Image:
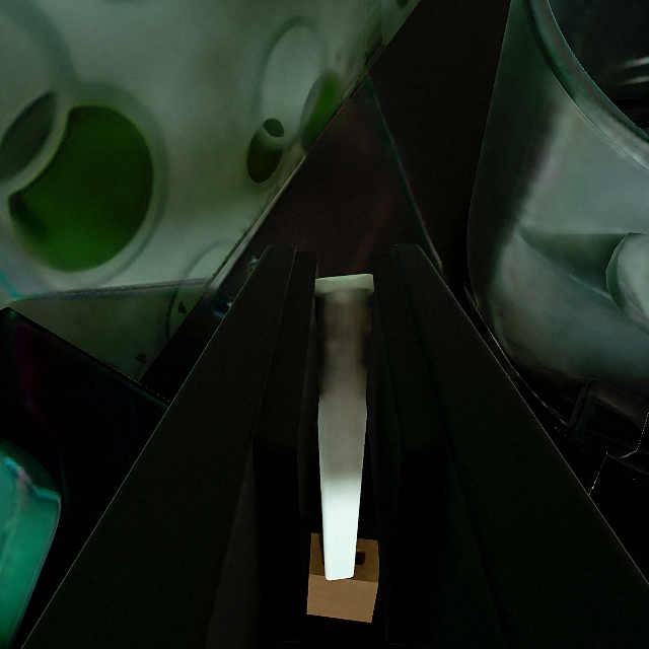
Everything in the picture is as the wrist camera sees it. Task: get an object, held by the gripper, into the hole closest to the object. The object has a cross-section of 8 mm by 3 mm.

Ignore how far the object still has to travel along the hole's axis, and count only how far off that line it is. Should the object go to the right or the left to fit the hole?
It should go to the right.
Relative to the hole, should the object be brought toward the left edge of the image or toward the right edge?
It should be brought toward the right edge.
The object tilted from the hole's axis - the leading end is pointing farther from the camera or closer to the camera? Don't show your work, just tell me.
Farther
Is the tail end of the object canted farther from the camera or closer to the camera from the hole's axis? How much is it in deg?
Closer, 5°
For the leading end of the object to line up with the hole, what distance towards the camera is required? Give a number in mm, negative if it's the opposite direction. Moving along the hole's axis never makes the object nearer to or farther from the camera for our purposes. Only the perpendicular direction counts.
-6
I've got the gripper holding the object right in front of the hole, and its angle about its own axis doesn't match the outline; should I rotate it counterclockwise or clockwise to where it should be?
Rotate it 14° clockwise.
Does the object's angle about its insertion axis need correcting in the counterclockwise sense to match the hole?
No.
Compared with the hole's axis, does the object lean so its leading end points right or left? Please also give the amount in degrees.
Right, 1°
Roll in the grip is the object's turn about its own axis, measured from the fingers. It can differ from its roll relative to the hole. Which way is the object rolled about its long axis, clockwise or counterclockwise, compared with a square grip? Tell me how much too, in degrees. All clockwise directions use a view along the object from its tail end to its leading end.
Counterclockwise, 8°
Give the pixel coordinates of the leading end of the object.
[339, 573]
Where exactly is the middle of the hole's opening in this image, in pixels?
[349, 555]
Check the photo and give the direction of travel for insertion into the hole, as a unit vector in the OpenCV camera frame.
[0.00, 0.75, 0.66]
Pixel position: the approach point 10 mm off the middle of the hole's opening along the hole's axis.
[350, 539]
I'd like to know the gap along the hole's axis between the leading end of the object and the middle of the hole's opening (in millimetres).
2 mm
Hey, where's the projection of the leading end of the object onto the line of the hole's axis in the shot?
[349, 552]
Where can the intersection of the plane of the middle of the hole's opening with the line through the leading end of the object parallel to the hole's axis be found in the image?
[339, 576]
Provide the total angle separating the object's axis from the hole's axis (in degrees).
5°
